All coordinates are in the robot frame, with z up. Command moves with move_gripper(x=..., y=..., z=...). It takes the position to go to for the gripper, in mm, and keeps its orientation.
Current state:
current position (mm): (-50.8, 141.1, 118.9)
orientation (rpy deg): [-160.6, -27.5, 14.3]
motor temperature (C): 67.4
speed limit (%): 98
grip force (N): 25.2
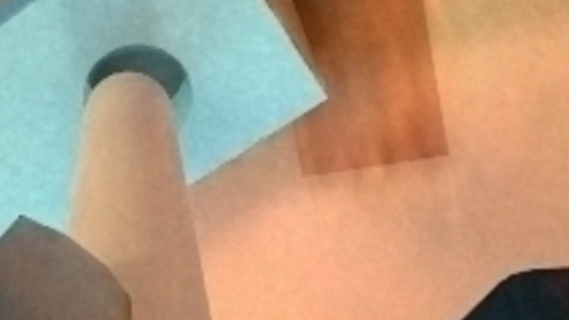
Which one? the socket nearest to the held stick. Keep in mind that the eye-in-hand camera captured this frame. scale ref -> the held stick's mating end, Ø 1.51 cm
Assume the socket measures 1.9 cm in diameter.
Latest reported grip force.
25.2 N
